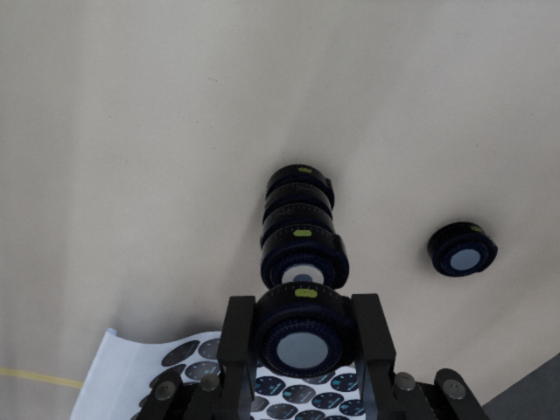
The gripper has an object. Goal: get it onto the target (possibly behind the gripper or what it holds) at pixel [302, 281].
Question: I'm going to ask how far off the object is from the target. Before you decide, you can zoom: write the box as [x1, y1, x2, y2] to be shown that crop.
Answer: [200, 200, 390, 390]
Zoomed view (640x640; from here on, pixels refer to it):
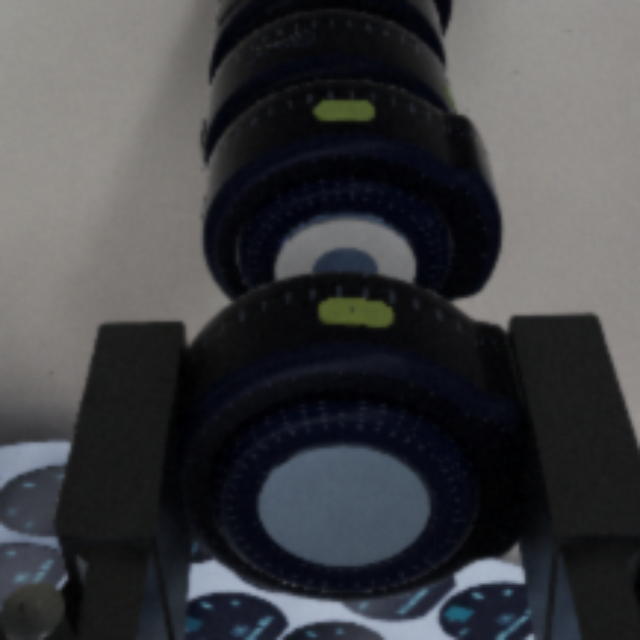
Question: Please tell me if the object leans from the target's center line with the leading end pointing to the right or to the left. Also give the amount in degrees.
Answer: 0.8° right
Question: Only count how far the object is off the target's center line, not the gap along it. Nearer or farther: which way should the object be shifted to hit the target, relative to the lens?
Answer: Farther
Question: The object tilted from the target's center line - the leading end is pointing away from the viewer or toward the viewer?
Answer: Away
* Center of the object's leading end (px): [351, 397]
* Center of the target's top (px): [345, 273]
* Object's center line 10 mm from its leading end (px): [354, 487]
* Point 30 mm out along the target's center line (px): [360, 549]
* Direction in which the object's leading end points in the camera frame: [0.04, -0.47, 0.88]
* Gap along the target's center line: 16.0 mm
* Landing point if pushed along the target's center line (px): [344, 265]
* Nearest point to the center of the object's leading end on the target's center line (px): [352, 405]
